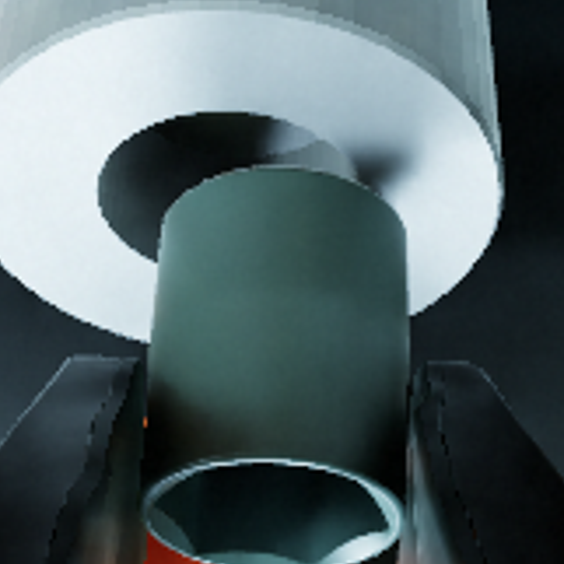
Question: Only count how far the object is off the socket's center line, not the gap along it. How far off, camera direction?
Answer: 2 mm too close to the camera.
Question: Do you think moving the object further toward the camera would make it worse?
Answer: Yes
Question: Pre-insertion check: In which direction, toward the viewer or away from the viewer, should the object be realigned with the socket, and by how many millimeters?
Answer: Away from the viewer, 2 mm
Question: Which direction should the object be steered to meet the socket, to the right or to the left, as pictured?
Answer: It should be steered to the left.
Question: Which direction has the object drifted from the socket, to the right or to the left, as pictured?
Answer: It has drifted to the right.
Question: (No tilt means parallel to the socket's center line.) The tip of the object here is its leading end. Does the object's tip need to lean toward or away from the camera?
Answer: It needs to lean away from the camera.
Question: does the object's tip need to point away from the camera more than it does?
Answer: yes
